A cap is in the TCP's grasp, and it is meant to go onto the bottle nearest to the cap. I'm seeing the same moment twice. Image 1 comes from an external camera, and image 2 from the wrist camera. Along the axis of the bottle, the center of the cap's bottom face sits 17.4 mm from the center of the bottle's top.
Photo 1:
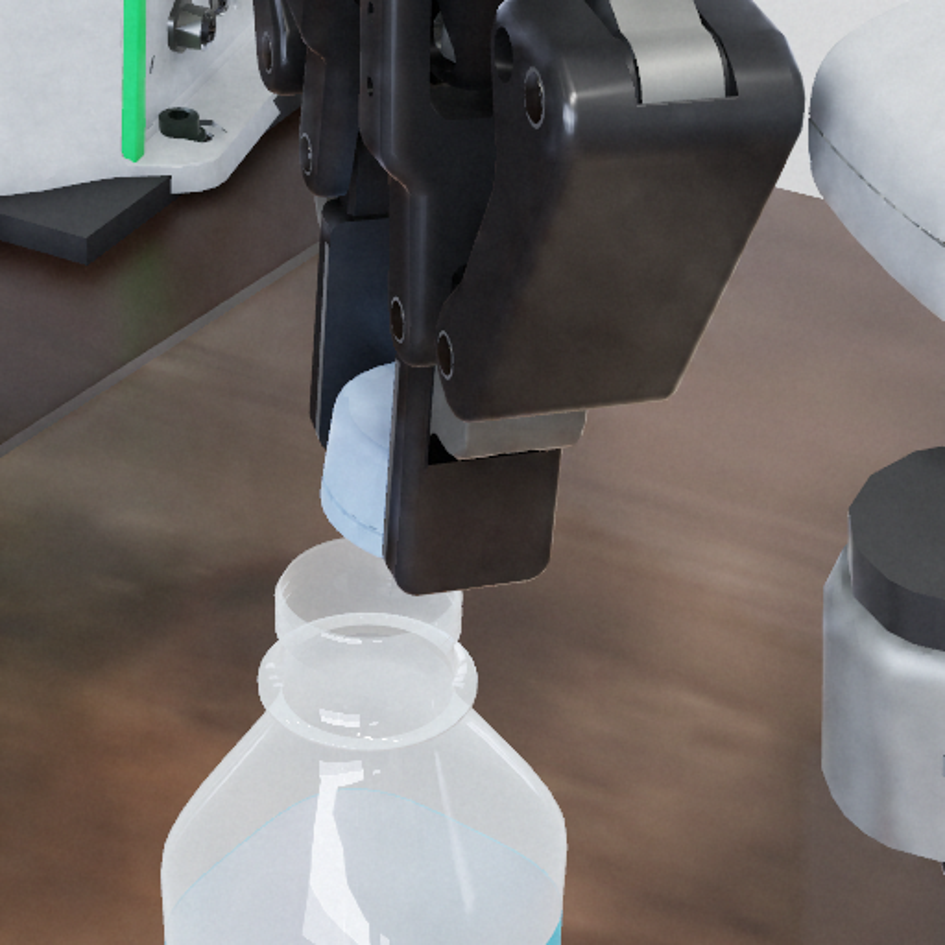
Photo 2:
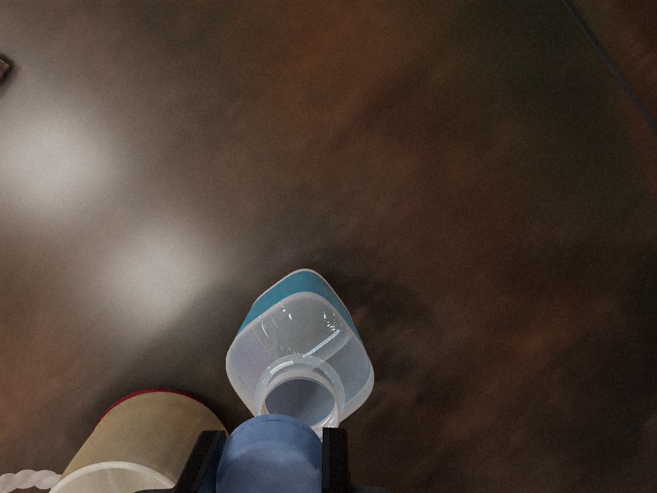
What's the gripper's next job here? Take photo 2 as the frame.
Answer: Swing the cap's rear end 6.5° nearer to the camera, pivoting on its leading end. Move the cap 6.8 mm to the right and 7.2 mm nearer to the camera. Then slide it straight on.
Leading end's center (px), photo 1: (430, 509)
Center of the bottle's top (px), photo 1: (368, 589)
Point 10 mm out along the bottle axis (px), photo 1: (369, 531)
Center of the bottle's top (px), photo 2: (299, 416)
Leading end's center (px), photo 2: (274, 461)
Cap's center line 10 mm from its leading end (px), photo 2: (271, 482)
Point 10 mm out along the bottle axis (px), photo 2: (299, 428)
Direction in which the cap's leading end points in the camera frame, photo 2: [-0.02, -0.19, 0.98]
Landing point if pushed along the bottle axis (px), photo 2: (277, 436)
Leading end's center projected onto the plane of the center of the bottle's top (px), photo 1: (428, 610)
